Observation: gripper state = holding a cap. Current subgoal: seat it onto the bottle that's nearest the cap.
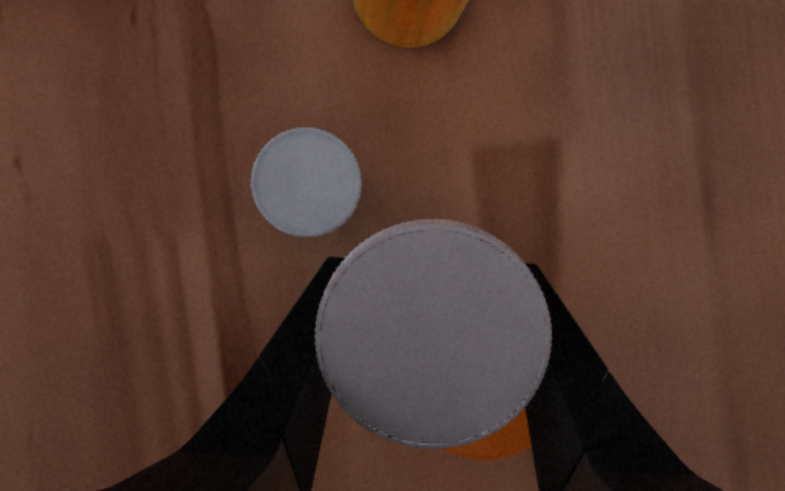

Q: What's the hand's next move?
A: Tilt the cap's tail end 6° right and 10° up in the image, pivoting on its leading end. Move the cap 16.6 mm right and 13.9 mm down in the image. Then guide it straight on.
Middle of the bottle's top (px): (488, 374)
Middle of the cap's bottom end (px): (431, 330)
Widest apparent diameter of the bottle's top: 174 px
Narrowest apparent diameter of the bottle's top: 167 px
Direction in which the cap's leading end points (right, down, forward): [0.03, -0.19, 0.98]
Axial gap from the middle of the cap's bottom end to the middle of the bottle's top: 19.6 mm
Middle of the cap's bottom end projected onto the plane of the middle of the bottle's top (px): (419, 317)
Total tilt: 12°
